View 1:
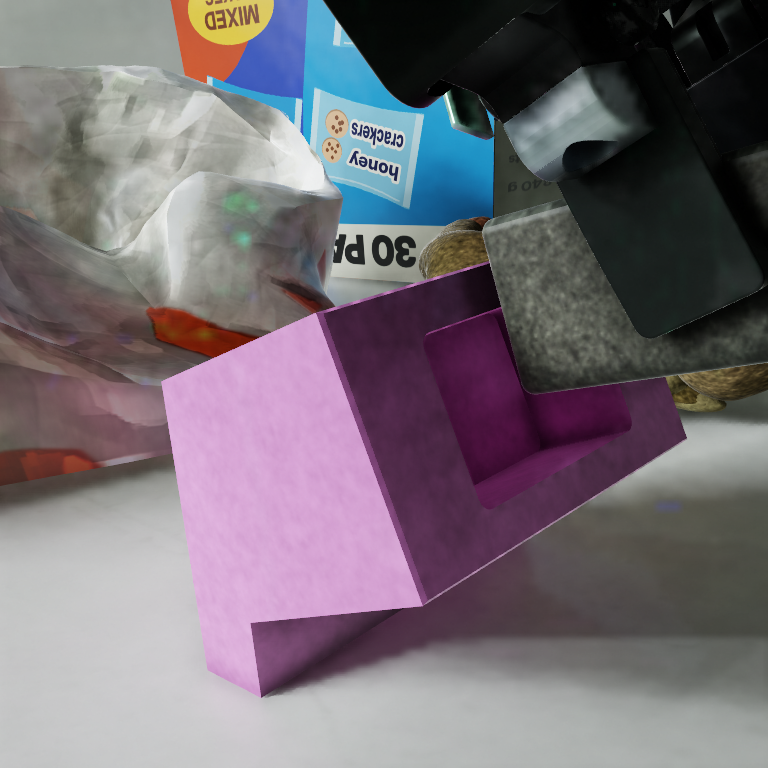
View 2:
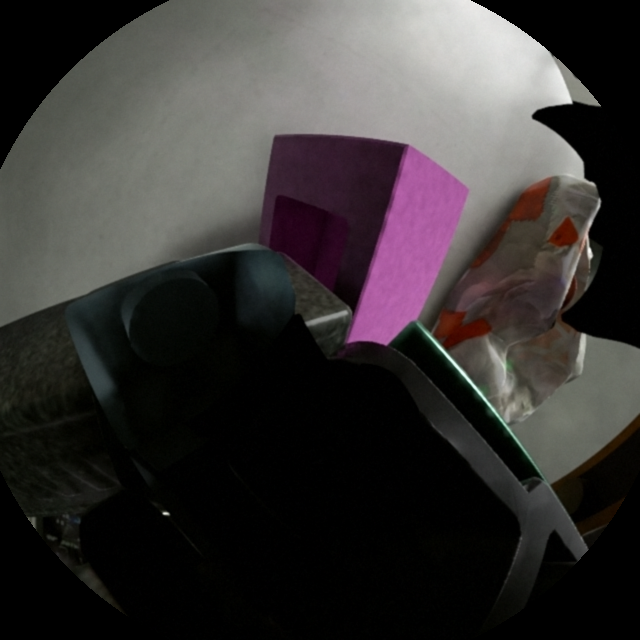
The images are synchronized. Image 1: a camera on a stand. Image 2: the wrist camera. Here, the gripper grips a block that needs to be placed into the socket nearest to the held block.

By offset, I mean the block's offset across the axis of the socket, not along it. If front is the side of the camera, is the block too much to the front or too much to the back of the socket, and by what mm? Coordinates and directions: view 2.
Too much to the front, 3.0 mm.

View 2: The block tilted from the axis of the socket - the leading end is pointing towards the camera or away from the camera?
towards

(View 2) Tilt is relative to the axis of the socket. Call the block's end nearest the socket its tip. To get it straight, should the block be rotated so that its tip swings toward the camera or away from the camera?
Away from the camera

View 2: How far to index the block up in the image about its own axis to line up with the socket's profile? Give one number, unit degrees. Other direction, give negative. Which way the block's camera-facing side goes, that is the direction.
-0.8

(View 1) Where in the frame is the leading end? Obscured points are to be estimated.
(568,284)

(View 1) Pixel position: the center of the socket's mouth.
(536,385)

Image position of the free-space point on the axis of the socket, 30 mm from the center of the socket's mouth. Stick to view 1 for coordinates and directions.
(674,346)

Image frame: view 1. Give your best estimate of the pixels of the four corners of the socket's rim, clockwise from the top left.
(419,335), (581,278), (634,427), (483,513)

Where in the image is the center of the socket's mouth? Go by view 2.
(293,284)

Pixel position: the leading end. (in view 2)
(303,350)

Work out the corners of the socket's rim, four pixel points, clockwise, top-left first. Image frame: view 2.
(276,193), (351,220), (311,373), (261,320)

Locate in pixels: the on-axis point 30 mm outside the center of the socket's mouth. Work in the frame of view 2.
(198,306)

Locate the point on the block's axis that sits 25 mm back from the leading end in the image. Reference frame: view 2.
(220,378)

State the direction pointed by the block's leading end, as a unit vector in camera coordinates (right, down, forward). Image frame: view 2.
[0.82, -0.24, 0.51]

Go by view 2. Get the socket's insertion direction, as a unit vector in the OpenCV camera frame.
[0.74, -0.26, 0.62]

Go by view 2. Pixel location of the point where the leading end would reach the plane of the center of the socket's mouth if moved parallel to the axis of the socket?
(318,344)

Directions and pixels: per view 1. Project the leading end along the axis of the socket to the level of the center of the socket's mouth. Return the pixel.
(545,292)

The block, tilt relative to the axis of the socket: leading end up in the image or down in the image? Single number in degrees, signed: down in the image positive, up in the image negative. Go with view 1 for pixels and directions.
-6.8

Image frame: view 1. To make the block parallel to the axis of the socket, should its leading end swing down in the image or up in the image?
down
